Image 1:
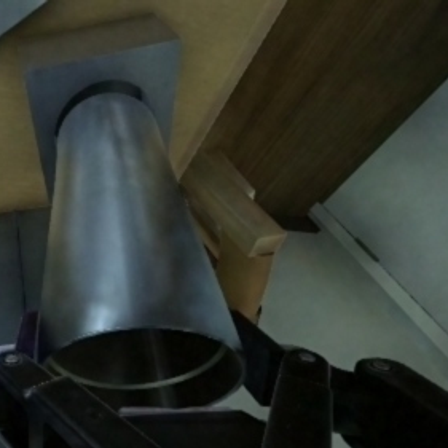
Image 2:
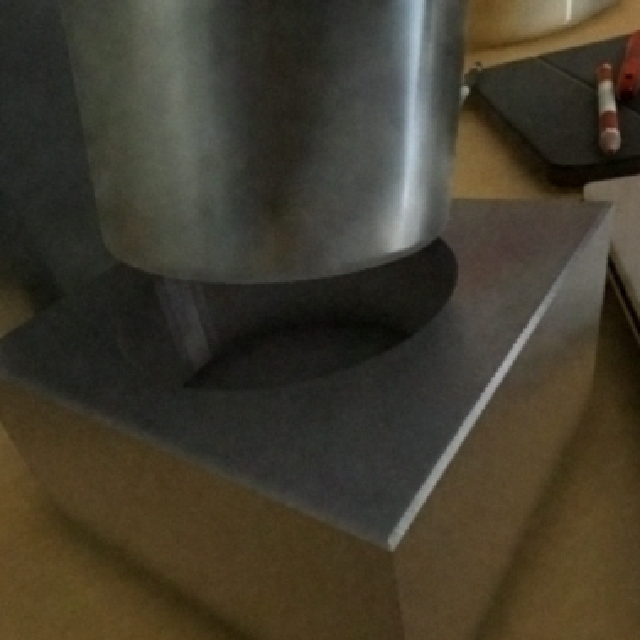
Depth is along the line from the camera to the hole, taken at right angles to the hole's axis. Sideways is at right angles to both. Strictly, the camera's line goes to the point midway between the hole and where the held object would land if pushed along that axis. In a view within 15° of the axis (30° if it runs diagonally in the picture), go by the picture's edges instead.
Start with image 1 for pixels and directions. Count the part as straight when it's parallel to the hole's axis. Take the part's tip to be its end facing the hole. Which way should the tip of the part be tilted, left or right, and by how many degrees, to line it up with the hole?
Left, 8 degrees
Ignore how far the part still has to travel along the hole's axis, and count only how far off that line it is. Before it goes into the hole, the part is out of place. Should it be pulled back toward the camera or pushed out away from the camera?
Pushed out
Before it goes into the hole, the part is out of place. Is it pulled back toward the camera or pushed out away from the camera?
Pulled back
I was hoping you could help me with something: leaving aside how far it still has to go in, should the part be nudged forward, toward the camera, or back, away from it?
back
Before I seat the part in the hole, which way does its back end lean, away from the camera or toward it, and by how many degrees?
Toward the camera, by 7 degrees.
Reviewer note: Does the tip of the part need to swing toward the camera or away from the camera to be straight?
The tip needs to swing 7° toward the camera.
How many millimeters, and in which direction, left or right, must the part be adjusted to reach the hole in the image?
1.5 mm, right
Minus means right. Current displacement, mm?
1.5 mm
